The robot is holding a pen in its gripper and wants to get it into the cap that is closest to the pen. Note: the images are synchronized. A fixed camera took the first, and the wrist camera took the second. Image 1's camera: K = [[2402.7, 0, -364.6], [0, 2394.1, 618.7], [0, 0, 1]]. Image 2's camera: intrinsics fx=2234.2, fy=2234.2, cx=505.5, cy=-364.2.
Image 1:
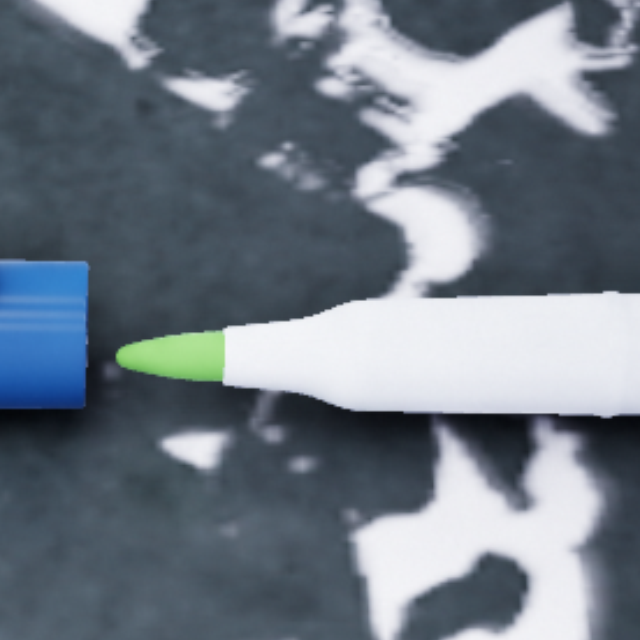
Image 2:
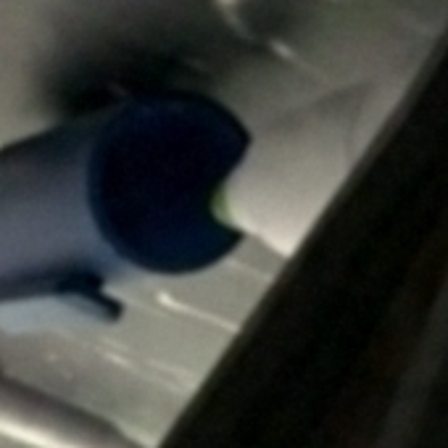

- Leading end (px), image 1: (116, 356)
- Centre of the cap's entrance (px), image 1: (86, 335)
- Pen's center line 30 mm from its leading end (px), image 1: (547, 354)
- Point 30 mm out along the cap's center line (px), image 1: (511, 335)
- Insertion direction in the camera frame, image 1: [-0.98, -0.02, 0.18]
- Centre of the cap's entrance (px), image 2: (176, 181)
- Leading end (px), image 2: (222, 205)
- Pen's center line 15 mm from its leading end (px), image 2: (302, 185)
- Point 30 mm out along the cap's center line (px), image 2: (350, 135)
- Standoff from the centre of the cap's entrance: 2.2 mm
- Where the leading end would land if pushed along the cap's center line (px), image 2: (211, 207)
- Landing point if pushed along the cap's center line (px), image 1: (86, 356)
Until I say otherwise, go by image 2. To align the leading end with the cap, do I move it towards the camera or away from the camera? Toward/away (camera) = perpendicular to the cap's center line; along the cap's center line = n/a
Towards
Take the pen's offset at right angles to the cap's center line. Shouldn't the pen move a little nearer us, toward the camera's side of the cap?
Yes
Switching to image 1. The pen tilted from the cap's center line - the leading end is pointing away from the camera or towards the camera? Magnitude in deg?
0°
